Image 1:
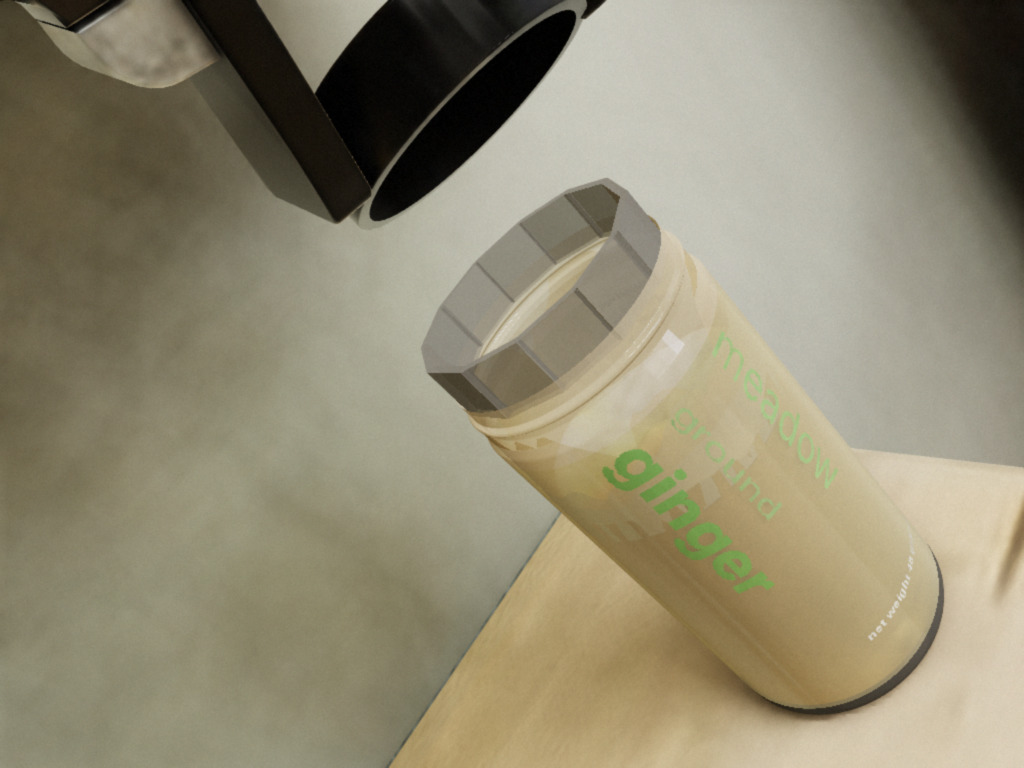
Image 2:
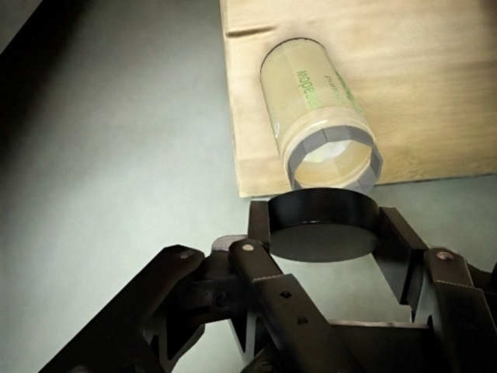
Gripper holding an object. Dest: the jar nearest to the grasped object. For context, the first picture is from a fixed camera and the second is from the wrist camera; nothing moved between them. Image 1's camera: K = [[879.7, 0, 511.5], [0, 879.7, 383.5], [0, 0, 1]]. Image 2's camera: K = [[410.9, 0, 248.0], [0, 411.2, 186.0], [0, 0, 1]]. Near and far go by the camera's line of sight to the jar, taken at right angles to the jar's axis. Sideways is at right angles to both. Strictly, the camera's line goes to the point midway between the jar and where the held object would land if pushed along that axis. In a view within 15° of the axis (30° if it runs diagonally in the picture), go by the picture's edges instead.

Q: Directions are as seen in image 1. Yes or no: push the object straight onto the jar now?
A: No. Tilt the object's tail end 21.4 degrees nearer to the camera, pivoting on its leading end. Move the object 10.7 mm to the left and 7.5 mm nearer to the camera. Then guide it straight on.

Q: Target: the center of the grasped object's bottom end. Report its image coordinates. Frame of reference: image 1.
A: (473, 121)

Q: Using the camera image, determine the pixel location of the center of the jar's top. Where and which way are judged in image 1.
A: (518, 273)

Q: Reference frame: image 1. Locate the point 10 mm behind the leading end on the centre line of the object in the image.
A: (428, 74)

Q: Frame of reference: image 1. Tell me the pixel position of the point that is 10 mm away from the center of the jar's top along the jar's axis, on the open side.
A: (476, 228)

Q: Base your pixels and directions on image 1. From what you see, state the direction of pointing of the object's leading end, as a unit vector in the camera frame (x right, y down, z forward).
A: [0.69, 0.72, 0.05]

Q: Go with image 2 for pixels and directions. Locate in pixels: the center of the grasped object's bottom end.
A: (318, 213)

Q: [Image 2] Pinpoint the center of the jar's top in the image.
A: (336, 175)

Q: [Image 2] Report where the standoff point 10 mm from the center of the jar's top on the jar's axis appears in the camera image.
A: (342, 190)

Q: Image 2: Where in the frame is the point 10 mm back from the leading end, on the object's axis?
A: (319, 235)

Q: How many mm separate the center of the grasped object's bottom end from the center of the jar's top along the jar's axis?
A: 20.8 mm

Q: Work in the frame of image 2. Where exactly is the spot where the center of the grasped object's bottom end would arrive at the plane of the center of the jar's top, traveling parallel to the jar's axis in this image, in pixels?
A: (308, 180)

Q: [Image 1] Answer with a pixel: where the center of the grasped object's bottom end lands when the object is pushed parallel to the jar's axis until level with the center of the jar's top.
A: (556, 217)

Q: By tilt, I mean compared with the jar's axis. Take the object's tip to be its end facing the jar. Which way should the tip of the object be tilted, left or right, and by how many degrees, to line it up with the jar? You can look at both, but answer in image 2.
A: Left, 14.1 degrees

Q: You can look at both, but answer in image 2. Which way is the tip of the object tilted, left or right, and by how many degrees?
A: Right, 14.1 degrees
